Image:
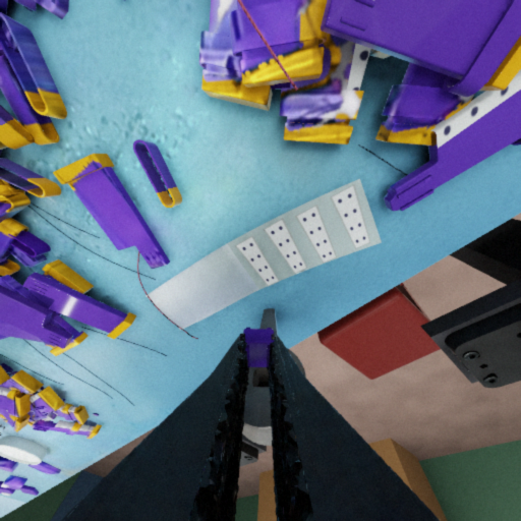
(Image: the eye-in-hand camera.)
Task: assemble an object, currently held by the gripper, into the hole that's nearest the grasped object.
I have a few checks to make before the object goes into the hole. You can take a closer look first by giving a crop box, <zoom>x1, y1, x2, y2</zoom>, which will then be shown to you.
<zoom>190, 290, 330, 430</zoom>
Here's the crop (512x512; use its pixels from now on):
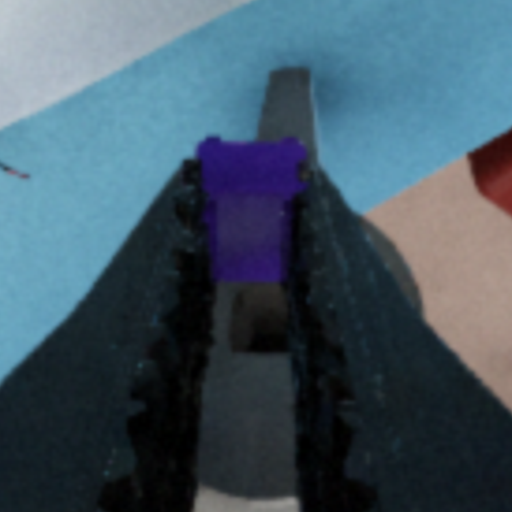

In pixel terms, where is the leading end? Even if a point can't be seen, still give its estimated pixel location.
(250, 257)

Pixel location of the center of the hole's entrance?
(273, 318)

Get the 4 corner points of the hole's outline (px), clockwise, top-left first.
(234, 287), (317, 285), (316, 352), (226, 353)

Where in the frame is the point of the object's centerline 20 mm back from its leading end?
(250, 181)

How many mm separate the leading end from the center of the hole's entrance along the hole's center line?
26 mm

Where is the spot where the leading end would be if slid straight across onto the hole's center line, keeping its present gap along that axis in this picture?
(245, 215)

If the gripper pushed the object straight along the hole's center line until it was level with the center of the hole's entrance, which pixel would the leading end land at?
(279, 362)

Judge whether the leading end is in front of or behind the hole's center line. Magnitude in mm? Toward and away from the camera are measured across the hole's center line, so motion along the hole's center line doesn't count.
in front, 7 mm

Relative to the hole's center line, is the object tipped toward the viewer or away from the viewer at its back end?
toward

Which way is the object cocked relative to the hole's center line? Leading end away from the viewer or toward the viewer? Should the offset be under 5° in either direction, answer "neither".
away

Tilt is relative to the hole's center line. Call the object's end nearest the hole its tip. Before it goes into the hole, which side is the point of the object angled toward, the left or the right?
It's angled toward the left.
